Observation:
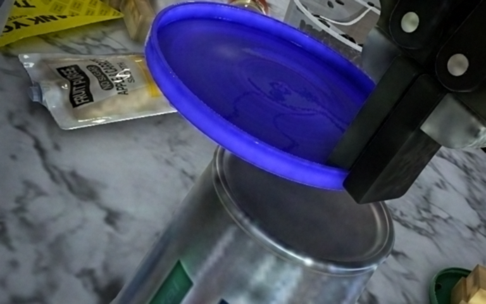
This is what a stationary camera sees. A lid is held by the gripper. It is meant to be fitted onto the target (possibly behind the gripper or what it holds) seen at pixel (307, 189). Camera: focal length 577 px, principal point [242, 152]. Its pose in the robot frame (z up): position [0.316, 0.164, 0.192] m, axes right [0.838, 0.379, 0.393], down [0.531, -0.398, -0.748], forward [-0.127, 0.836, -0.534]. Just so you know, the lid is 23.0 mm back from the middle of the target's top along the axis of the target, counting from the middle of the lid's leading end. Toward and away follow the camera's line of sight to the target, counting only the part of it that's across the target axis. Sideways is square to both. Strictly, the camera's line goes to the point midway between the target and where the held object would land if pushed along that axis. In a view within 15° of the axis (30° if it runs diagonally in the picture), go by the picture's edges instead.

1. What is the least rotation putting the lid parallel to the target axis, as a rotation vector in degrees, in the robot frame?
[0, -1, 0]

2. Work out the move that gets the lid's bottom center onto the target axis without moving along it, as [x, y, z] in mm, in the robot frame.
[23.8, -1.5, 0.0]

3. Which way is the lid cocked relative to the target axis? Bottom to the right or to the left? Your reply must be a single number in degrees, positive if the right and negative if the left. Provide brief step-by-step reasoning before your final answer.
Bottom at [277, 94]
10 mm back along its center line: [292, 68]
If it were straight, that would be at [291, 68]
The difference has a component of 0.4 px to the right
At about 3.25 px/mm, that's 0.4 / 3.25 = 0.1 mm
Its tail end leans asin(0.1 / 10) = 1° that way, so its bottom points to the left
Final answer: -1

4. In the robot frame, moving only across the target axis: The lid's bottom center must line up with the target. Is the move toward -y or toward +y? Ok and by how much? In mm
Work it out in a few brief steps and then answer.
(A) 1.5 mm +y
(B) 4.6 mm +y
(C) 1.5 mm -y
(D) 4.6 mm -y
Move to the right ≈ 23.6 mm, along [1.00, 0.07, 0.00]
Move away from the viewer ≈ -3.2 mm, along [-0.07, 1.00, 0.00]
y: 23.6 × 0.07 + -3.2 × 1.0 = -1.5 mm
Final answer: C

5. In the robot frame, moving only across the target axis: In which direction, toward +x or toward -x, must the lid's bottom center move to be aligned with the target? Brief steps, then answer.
Move to the right ≈ 23.6 mm, along [1.00, 0.07, 0.00]
Move away from the viewer ≈ -3.2 mm, along [-0.07, 1.00, 0.00]
x: 23.6 × 1.0 + -3.2 × -0.07 = 23.8 mm
Final answer: +x

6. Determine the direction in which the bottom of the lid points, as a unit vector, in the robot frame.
[-0.01, 0.00, -1.00]

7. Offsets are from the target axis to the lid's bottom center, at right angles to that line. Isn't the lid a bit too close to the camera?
No

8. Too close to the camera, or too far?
Too far.
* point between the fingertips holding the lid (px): [363, 181]
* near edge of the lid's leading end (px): [231, 155]
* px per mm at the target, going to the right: 3.1
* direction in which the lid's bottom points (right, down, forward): [-0.40, 0.74, 0.53]
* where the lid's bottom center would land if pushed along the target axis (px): [248, 149]
